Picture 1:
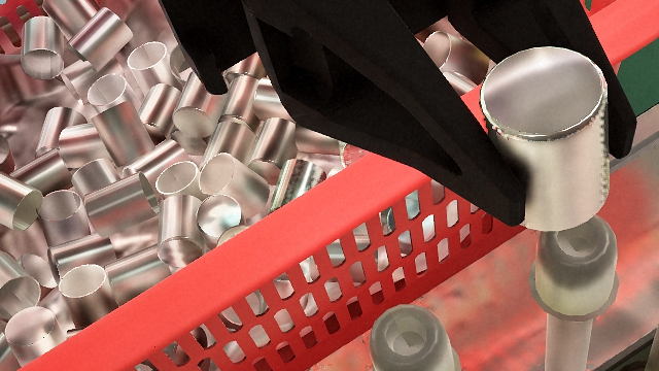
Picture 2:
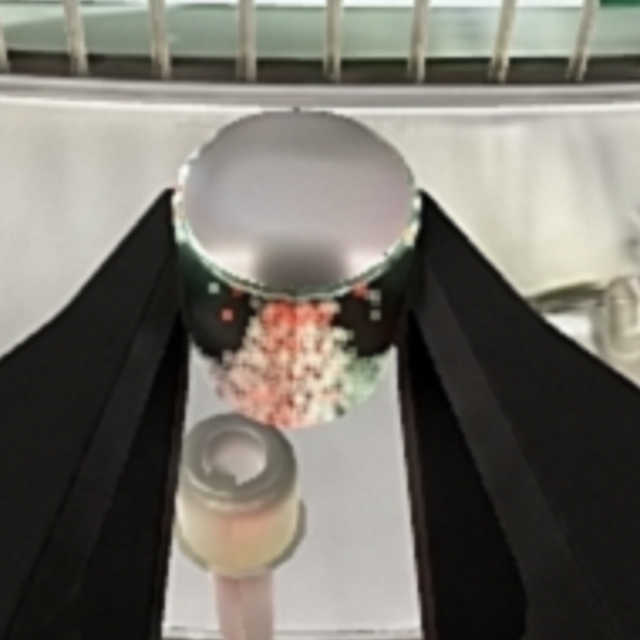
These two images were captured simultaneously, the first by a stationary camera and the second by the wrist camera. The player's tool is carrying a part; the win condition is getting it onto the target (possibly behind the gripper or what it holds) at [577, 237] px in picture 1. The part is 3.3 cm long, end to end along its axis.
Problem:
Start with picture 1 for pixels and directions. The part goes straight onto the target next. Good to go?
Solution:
Not yet. Swing the part's upper end 4.1° to the right and 5.5° nearer to the camera, pivoting on its lower end. Shift the part 7 mm to the right and 5 mm further from the camera. Then guide it straight on.
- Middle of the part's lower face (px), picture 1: (551, 184)
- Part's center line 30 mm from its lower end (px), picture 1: (542, 96)
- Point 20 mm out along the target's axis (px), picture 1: (580, 198)
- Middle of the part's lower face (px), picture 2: (292, 338)
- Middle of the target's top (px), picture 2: (233, 455)
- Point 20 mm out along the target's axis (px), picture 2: (230, 393)
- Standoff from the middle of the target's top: 35 mm
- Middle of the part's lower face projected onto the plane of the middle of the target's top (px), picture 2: (287, 457)
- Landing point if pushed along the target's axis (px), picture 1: (550, 254)
